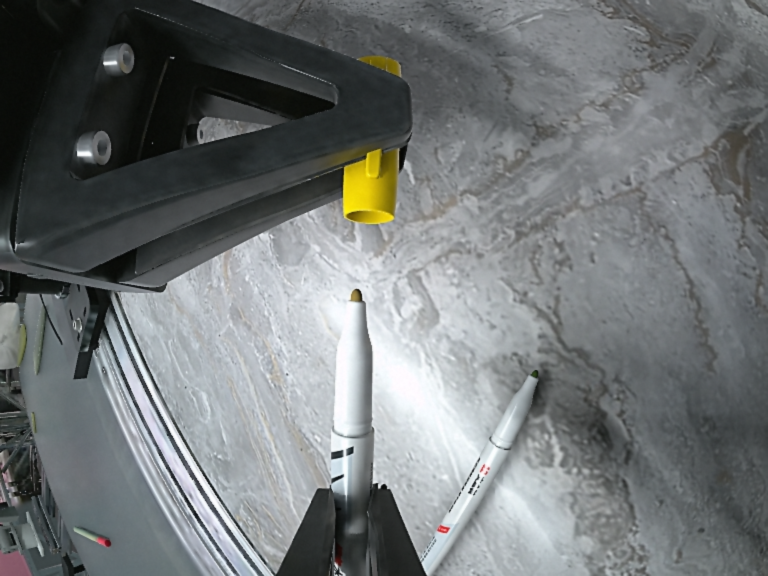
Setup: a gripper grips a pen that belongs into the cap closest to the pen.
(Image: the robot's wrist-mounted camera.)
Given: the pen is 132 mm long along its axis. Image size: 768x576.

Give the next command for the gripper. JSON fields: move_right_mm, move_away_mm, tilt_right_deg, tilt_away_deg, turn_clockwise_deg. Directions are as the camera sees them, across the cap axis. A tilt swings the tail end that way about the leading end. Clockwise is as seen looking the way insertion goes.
{"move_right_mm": 2.0, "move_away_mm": -3.2, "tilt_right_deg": 0, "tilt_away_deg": -9, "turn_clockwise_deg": 0}
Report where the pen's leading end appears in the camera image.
x=356, y=288
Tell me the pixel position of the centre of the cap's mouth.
x=369, y=217
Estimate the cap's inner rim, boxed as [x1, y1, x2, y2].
[346, 210, 391, 223]
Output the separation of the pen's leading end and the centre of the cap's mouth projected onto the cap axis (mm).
15
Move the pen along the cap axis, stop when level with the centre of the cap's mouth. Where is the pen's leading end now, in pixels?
x=359, y=220
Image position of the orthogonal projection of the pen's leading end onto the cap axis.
x=366, y=287
